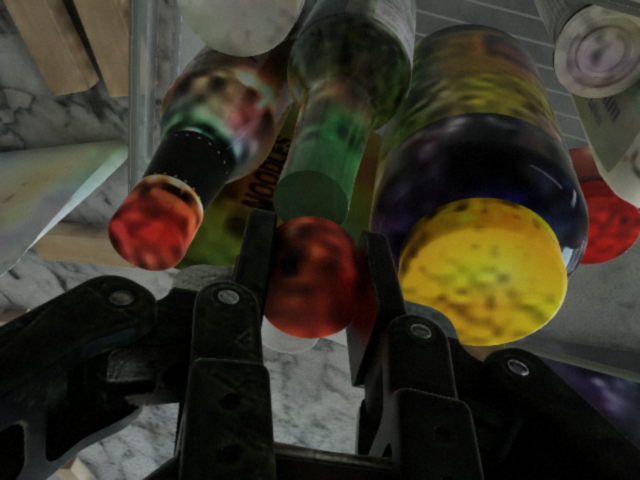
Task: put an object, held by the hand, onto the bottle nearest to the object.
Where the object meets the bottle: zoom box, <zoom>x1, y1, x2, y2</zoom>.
<zoom>180, 120, 420, 360</zoom>
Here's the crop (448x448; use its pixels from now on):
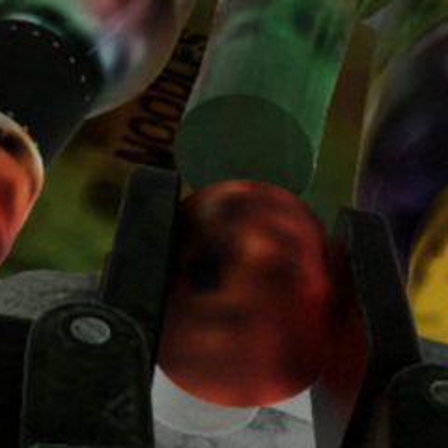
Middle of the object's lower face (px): (243, 255)
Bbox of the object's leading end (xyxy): [156, 179, 331, 325]
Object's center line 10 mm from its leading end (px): (242, 298)
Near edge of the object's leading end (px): (263, 180)
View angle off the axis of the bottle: 35°
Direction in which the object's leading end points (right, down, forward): [0.00, -0.54, 0.84]
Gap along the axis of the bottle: 15.0 mm
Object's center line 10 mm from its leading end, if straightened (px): (231, 302)
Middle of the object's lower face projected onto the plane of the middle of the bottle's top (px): (260, 193)
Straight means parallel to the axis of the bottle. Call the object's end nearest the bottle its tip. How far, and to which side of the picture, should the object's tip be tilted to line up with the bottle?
7° to the right
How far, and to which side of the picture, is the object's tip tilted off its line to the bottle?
7° to the left
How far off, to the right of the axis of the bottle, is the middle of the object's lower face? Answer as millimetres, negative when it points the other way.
3.7
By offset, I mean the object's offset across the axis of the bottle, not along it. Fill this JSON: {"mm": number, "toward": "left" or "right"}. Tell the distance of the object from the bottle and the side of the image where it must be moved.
{"mm": 3.7, "toward": "left"}
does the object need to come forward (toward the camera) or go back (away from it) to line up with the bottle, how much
forward, 5.5 mm
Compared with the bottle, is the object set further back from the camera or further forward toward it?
Further back
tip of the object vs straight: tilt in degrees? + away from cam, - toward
+7°
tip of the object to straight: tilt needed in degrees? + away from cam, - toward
-7°
